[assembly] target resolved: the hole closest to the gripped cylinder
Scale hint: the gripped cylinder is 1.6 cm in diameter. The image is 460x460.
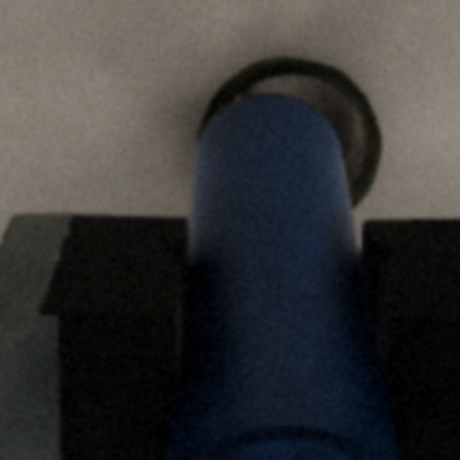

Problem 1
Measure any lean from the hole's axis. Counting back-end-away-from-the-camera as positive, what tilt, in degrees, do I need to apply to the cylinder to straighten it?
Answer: -5.6 degrees
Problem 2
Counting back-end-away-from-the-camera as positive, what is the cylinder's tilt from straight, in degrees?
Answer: 5.6 degrees
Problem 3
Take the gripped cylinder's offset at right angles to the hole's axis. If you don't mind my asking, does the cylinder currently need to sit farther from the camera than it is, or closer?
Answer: farther
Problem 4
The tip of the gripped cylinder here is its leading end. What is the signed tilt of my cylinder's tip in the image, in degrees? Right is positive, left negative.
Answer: 5.4°
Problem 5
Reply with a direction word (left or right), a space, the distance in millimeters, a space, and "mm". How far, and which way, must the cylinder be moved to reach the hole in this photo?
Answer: right 2.6 mm
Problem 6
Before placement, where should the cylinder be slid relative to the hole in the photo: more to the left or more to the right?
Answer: It should be slid more to the right.
